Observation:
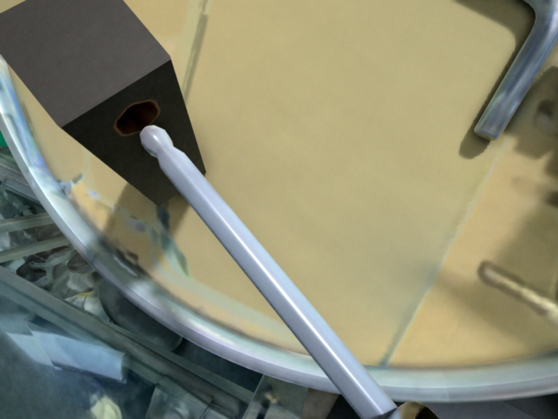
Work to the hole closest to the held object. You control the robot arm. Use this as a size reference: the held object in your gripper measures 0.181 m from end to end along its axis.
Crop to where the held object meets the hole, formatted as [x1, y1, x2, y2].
[60, 50, 250, 240]
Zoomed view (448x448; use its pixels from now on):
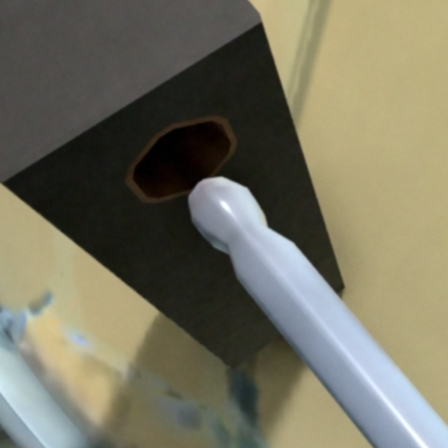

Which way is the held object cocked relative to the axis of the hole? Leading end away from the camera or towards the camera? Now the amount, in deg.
11 degrees away

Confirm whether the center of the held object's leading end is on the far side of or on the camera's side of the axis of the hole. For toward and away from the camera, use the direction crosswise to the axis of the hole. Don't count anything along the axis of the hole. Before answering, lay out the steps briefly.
Leading end at (210, 194), hole at (184, 160)
Gap along the axis ≈ 6.8 mm
Pushed straight in, it lands at (170, 145)
Its miss has a component of 20.1 px towards the camera
Scale that way ≈ 5.37 px/mm
Offset = 20.1 / 5.37 = 3.7 mm
Answer: Camera's side
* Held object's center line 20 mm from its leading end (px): (324, 332)
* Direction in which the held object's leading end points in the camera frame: [-0.65, -0.72, 0.24]
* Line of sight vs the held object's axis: 52 degrees
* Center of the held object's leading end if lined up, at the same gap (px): (222, 207)
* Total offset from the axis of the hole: 3.7 mm
